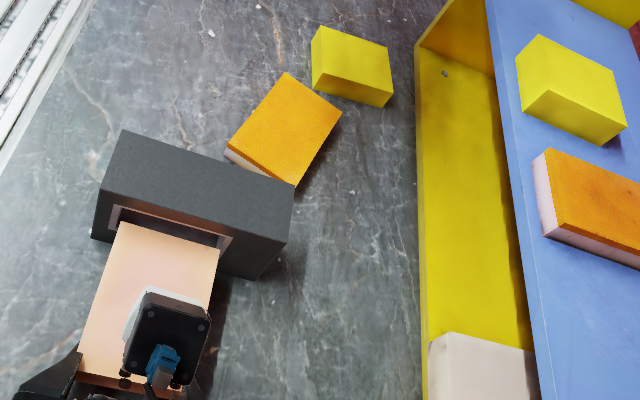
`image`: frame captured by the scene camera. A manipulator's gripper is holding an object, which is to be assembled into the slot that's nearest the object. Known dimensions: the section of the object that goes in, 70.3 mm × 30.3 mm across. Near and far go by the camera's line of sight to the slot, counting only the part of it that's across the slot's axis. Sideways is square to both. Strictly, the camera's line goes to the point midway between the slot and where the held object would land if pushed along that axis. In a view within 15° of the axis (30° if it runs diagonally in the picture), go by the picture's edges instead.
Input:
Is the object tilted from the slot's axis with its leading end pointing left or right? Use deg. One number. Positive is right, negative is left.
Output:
0
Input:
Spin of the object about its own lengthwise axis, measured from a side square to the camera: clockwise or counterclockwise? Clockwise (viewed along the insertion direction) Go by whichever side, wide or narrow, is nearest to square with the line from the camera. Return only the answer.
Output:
clockwise
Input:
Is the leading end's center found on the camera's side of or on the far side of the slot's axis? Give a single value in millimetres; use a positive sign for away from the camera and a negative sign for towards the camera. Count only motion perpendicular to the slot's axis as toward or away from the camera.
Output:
10
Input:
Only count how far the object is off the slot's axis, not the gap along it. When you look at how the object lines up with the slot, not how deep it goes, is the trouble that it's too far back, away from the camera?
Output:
Yes
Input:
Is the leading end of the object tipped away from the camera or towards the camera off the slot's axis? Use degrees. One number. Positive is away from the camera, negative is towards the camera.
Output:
-2
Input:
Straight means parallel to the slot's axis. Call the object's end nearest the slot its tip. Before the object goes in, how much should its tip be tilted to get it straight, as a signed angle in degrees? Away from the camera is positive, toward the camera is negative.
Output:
+2°
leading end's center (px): (167, 243)
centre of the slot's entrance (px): (170, 233)
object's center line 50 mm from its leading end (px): (149, 309)
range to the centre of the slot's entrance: 40.5 cm
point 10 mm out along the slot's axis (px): (166, 245)
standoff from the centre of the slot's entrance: 3 mm
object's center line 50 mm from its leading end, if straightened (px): (149, 308)
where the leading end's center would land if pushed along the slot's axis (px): (169, 239)
